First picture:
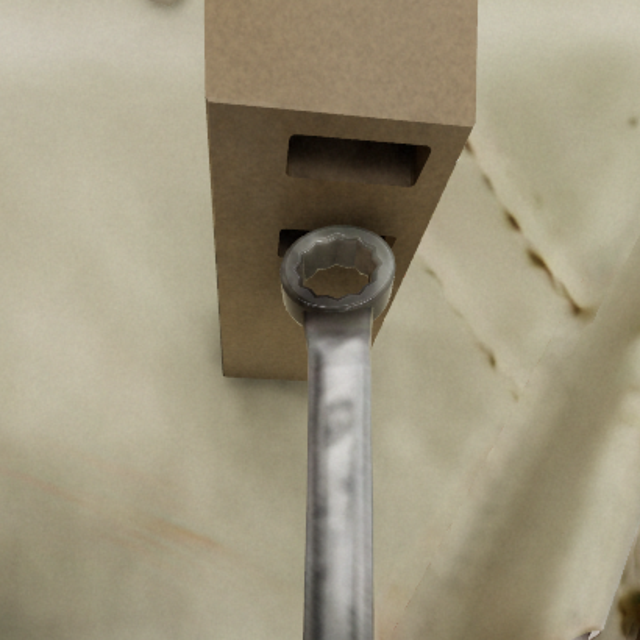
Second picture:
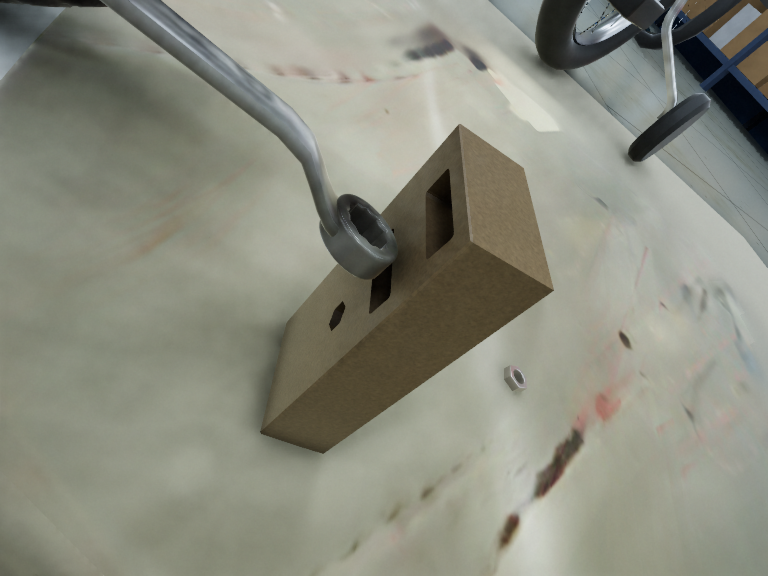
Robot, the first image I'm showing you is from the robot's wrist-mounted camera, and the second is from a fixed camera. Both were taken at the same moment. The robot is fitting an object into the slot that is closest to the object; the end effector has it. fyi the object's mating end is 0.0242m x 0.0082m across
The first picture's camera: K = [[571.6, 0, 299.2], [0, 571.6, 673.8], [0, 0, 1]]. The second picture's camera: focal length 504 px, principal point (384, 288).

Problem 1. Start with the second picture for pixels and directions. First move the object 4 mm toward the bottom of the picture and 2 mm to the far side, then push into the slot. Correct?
No. Swing the object's back end 7° toward the bottom of the picture and 4° to the far side, pivoting on its leading end. Roll it 11° clockwise, as seen from its back end. Then make that move, and guide it straight in.
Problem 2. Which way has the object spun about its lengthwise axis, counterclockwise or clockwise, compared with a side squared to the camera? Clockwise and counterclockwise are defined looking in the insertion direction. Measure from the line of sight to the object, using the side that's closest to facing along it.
Clockwise
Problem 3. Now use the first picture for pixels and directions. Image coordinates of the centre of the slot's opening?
(335, 247)
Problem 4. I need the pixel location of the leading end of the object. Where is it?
(336, 238)
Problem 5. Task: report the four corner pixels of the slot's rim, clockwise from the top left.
(280, 227), (396, 236), (385, 264), (277, 257)
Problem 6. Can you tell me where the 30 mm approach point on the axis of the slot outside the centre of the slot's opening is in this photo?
(335, 386)
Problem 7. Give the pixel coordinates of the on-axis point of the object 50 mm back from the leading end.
(336, 462)
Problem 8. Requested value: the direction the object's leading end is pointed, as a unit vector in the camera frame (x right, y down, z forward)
[0.00, -1.00, 0.08]
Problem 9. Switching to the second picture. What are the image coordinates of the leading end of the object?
(388, 257)
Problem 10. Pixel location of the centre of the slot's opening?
(382, 269)
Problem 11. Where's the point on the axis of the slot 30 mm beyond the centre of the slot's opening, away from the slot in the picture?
(276, 215)
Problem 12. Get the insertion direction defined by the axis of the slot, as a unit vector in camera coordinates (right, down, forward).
[0.83, 0.42, 0.38]
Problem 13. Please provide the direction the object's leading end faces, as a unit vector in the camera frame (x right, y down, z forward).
[0.74, 0.50, 0.45]
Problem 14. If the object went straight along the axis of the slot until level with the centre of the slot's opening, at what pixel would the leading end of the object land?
(391, 258)
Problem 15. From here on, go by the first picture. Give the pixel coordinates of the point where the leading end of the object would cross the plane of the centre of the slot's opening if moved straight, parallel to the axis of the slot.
(336, 233)
